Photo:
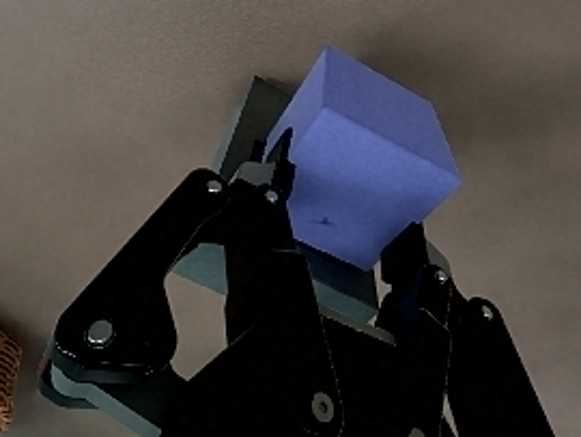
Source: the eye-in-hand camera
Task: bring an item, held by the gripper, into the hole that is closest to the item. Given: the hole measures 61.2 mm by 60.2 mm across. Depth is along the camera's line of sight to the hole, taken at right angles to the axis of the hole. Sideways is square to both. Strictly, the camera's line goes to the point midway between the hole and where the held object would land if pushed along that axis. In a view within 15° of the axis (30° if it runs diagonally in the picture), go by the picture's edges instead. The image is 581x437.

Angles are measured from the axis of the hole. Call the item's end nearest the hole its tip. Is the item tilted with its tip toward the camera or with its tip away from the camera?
It's tilted 5° with its tip away from the camera.
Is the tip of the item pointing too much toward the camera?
No
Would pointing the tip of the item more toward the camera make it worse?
No
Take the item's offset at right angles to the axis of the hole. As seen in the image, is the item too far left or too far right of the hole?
Too far right
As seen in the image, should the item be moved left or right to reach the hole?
Left
